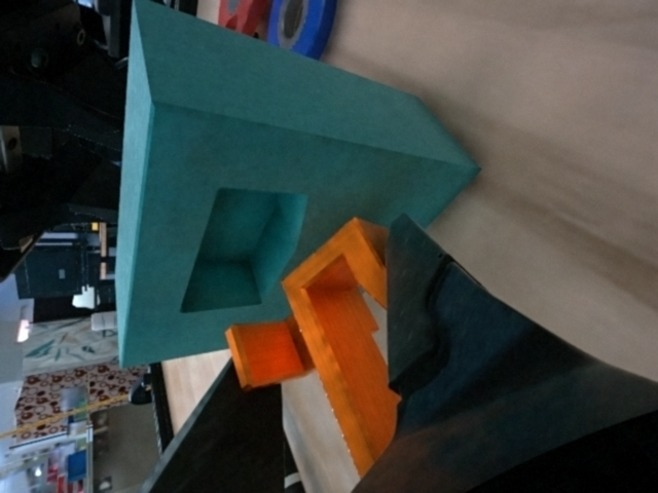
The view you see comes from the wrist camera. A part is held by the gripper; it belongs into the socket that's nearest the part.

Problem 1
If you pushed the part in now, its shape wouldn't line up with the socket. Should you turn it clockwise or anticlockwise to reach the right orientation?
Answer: Turn it anticlockwise.
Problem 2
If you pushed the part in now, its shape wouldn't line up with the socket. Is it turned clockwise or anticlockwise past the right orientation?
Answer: It's turned clockwise past it.
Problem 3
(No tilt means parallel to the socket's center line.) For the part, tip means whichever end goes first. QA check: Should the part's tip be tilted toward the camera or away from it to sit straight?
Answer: The tip should be tilted 4° away from the camera.
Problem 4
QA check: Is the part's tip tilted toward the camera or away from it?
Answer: The tip is tilted 4° toward the camera.
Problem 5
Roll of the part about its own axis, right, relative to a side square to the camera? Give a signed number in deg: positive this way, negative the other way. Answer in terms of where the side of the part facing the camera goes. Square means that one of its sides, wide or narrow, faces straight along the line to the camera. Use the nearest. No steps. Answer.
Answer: -35
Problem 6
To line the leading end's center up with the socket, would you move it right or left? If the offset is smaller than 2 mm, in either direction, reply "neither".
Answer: Left
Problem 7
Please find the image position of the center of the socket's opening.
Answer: (245, 261)
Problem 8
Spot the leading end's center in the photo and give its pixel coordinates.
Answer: (311, 282)
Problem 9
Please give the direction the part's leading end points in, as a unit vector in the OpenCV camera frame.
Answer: [-0.40, -0.80, 0.44]
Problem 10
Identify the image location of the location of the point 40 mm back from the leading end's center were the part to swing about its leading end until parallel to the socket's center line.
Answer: (374, 438)
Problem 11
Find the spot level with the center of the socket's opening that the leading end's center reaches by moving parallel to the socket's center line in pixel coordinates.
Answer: (296, 243)
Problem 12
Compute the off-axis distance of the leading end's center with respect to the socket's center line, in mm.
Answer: 15.3 mm
